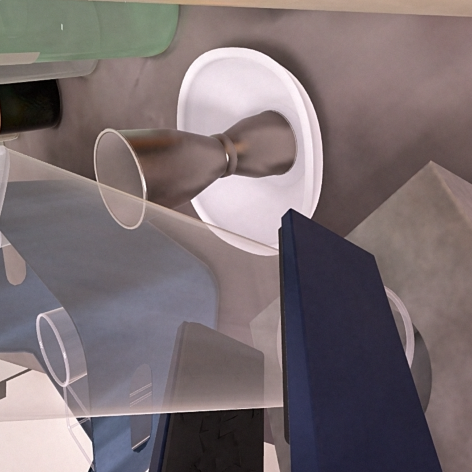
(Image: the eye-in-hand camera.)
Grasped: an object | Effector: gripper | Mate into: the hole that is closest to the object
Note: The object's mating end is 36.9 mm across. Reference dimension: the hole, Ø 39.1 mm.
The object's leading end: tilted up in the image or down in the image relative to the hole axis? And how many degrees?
up, 1°
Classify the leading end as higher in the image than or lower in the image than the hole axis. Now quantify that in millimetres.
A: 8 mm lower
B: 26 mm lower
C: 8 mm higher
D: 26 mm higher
C
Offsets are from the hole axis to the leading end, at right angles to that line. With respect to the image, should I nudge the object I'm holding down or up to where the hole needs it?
down
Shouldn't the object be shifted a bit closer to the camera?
No
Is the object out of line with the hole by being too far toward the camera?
Yes
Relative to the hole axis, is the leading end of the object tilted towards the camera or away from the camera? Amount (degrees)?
0°
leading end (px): (366, 341)
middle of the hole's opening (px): (374, 373)
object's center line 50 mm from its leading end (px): (223, 317)
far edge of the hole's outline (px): (328, 363)
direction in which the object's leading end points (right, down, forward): [0.77, 0.29, 0.57]
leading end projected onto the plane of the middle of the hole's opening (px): (383, 345)
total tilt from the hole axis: 1°
